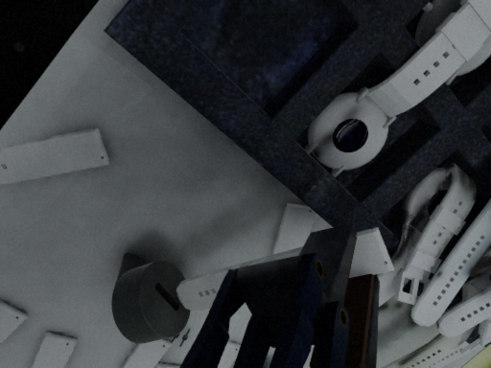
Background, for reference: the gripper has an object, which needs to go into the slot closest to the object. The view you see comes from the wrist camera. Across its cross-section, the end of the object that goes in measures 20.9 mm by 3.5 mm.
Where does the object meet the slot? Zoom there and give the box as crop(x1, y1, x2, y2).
crop(150, 260, 250, 360)
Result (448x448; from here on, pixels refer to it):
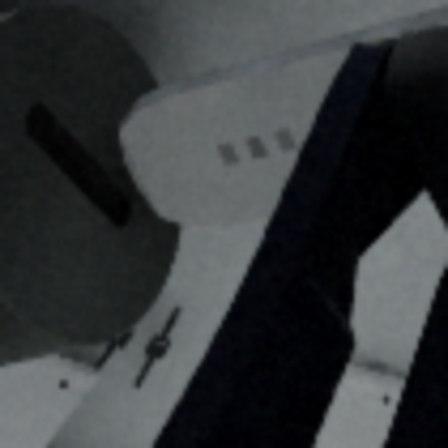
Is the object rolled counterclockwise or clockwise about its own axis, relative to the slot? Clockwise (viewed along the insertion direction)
Clockwise
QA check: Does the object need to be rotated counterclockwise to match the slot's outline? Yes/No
Yes
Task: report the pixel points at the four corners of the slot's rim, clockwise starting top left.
(35, 96), (135, 203), (123, 235), (21, 127)
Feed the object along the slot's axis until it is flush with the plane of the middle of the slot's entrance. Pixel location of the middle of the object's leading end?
(107, 178)
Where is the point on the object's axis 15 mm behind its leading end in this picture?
(223, 150)
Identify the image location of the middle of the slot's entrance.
(80, 166)
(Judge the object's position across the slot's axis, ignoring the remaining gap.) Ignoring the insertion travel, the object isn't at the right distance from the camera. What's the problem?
It's too far from the camera.
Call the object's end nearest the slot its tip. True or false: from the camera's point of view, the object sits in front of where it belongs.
False
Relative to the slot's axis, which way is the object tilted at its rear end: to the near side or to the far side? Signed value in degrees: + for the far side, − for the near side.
0
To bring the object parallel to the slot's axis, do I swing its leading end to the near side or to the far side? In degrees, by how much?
0°
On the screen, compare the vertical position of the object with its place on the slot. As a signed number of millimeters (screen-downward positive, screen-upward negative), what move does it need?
-2.5 mm
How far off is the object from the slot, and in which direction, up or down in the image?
2.5 mm down
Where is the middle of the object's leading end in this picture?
(133, 171)
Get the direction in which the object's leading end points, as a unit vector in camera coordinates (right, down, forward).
[-0.85, 0.32, 0.42]
